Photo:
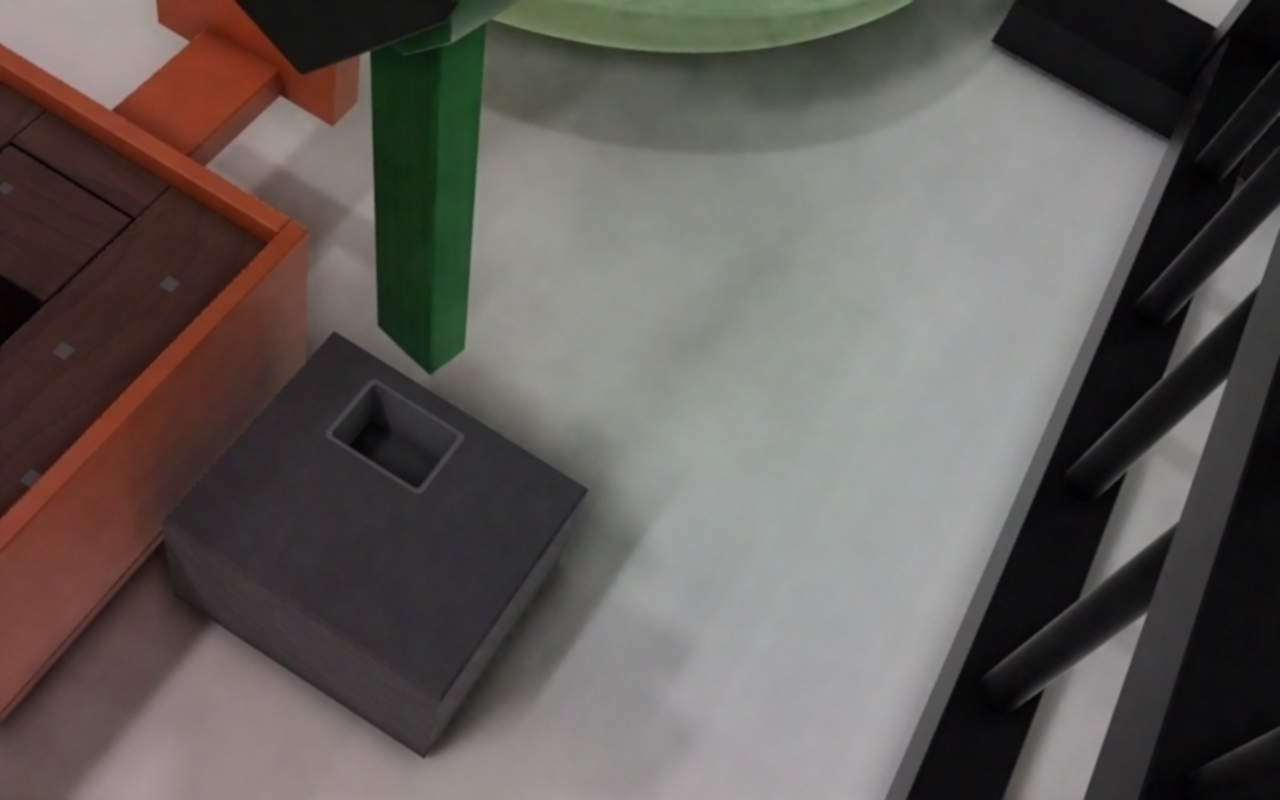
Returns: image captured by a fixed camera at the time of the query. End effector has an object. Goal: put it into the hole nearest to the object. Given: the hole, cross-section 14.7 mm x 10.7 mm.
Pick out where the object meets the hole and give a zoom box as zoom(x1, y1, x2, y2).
zoom(210, 170, 590, 550)
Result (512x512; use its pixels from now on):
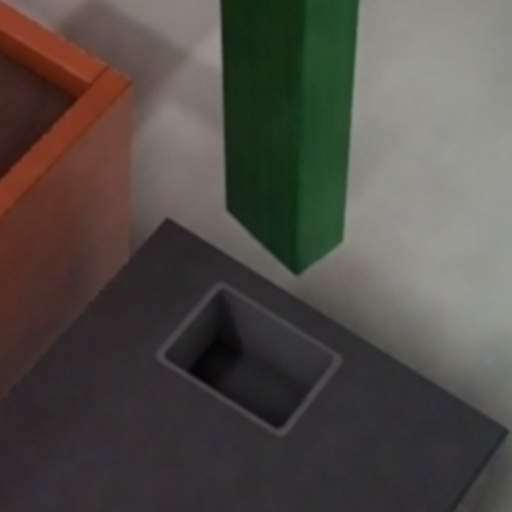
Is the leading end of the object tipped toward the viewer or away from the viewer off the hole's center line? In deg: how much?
toward, 1.0 degrees
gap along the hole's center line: 23 mm
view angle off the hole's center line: 29.0 degrees
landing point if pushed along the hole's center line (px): x=266, y=368
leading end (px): x=284, y=253
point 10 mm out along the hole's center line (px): x=256, y=309
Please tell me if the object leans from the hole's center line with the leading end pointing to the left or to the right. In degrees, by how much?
right, 4.2 degrees
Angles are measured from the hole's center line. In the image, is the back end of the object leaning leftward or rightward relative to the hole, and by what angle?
Leftward, 4.2°
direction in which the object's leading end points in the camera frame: [-0.14, 0.53, 0.84]
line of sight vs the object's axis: 33.5 degrees
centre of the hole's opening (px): x=250, y=357
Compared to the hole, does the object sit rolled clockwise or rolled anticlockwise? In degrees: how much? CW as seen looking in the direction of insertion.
clockwise, 13.2 degrees
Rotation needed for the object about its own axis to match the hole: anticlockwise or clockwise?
anticlockwise
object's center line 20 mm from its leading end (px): x=286, y=124
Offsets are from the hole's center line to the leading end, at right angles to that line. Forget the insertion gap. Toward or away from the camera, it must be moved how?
Away from the camera
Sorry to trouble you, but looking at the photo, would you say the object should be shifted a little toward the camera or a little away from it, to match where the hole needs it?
away
